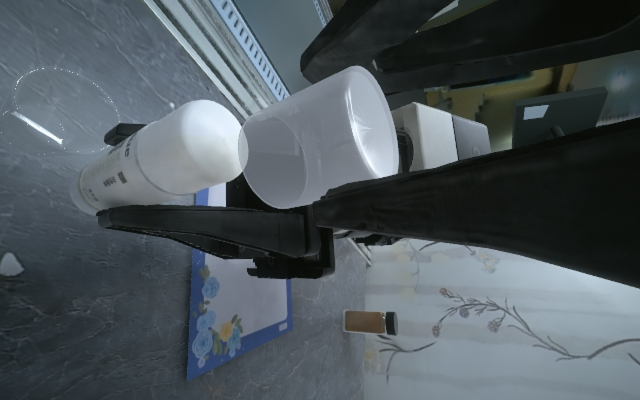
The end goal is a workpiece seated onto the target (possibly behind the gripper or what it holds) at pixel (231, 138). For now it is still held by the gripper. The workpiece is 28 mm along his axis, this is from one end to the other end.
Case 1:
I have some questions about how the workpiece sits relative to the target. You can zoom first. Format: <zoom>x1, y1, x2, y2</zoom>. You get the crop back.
<zoom>160, 40, 420, 300</zoom>
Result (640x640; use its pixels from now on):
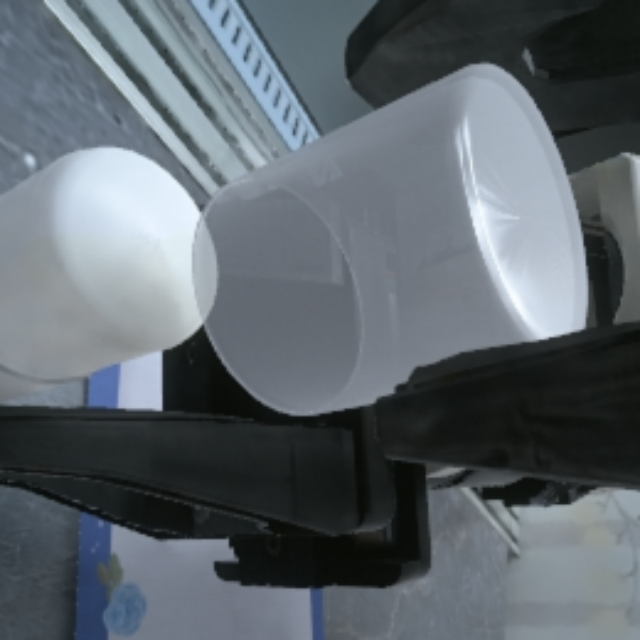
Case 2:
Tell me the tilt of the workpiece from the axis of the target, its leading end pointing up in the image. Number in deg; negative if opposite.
-5
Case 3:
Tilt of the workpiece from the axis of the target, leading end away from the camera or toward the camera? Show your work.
If it were straight, the workpiece would be seen about 59° from end-on
It's seen about 49° from end-on
Its back end leans 59 - 49 = 10° toward the camera, so its leading end points away from the camera
Answer: Away
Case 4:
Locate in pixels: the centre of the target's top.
(177, 243)
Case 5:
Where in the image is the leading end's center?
(290, 296)
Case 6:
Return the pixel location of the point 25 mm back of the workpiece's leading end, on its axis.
(506, 226)
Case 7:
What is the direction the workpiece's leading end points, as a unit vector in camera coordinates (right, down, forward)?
[-0.82, 0.15, 0.56]
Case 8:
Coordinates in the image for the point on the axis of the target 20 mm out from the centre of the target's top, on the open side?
(328, 199)
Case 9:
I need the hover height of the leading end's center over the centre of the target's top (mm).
13.8 mm
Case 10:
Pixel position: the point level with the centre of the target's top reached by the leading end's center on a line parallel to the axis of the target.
(189, 319)
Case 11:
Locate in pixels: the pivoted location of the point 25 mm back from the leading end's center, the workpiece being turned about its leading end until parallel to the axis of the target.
(523, 245)
